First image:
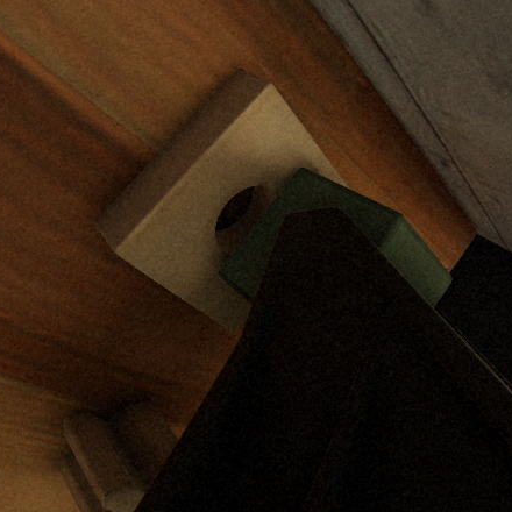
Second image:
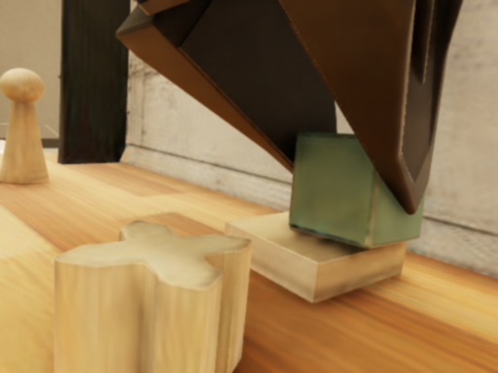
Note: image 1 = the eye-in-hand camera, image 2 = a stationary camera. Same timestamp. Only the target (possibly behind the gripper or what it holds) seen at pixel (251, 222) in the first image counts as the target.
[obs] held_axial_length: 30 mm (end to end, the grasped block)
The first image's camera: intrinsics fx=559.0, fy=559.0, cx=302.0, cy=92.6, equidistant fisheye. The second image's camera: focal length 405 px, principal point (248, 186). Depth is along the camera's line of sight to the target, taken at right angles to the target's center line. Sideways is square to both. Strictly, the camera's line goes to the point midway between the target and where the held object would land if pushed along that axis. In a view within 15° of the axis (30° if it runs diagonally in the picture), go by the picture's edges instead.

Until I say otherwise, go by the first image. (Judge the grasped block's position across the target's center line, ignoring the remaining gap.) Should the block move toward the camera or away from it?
toward
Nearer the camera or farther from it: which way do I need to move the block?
Nearer the camera.
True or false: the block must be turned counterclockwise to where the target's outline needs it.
False
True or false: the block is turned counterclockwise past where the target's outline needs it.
True
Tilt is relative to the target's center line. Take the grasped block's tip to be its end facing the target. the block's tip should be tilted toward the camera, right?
yes
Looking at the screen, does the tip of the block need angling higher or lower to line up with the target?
Higher
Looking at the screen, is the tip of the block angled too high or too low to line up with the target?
Too low
